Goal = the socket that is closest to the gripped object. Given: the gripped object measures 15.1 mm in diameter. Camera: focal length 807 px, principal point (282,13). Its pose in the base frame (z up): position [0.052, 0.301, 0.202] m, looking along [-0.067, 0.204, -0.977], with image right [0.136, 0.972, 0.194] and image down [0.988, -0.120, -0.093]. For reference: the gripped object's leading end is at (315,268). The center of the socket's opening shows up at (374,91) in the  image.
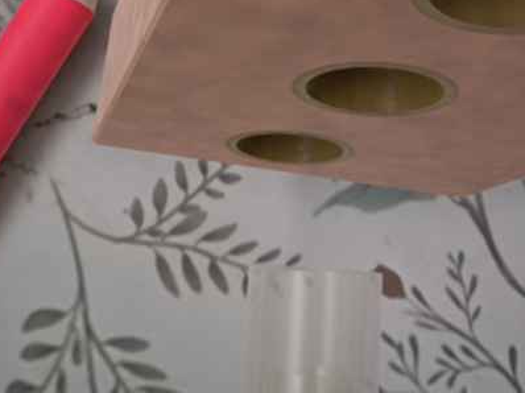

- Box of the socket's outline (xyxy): [305, 66, 444, 112]
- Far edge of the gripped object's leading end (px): (317,267)
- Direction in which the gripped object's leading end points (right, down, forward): [0.06, -0.96, 0.29]
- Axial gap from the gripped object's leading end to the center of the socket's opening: 24 mm
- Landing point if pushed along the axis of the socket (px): (324,74)
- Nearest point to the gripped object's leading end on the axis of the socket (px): (370,278)
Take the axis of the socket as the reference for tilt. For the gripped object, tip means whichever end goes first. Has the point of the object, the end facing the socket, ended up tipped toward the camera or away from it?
Toward the camera
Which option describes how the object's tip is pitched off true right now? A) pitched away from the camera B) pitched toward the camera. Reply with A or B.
B
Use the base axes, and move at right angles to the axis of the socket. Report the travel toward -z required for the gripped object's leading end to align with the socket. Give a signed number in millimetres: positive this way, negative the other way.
4
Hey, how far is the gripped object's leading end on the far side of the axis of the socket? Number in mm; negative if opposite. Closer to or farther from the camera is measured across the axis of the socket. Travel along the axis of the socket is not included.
-6
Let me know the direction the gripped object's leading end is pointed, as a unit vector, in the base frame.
[-0.96, 0.24, -0.18]
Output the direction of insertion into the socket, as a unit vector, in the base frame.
[-0.92, 0.26, -0.30]
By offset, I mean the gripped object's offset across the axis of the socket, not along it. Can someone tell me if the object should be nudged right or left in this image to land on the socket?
It should be nudged right.
